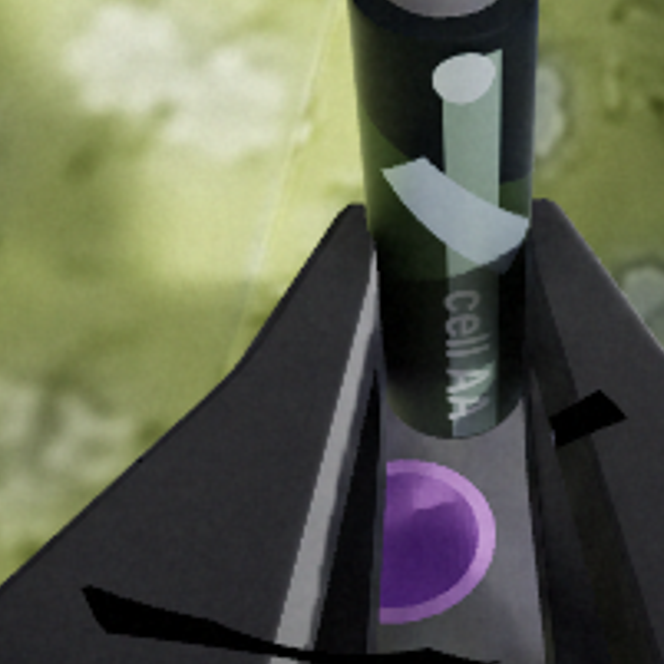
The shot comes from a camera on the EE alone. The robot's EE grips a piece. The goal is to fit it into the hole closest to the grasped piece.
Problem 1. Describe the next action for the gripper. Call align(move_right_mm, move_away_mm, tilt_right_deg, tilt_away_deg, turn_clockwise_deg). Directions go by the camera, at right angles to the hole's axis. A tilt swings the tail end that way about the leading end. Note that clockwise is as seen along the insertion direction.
align(-6.9, -5.2, -1, 4, 0)
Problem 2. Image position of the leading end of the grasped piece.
(454, 391)
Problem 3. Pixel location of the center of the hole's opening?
(399, 537)
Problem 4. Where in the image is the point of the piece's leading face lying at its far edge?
(447, 340)
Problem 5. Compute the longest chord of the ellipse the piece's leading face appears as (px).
130
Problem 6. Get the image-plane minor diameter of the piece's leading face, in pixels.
105
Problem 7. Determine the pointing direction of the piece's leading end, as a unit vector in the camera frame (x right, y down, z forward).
[-0.04, 0.66, 0.75]
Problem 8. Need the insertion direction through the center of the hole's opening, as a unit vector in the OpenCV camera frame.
[0.00, 0.71, 0.70]
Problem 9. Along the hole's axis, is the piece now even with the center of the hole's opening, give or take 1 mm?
No
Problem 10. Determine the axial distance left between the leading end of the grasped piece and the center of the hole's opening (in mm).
16
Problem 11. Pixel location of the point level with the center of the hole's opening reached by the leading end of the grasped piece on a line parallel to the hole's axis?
(461, 488)
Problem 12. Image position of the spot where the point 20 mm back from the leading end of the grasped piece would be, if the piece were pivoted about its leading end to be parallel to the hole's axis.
(443, 245)
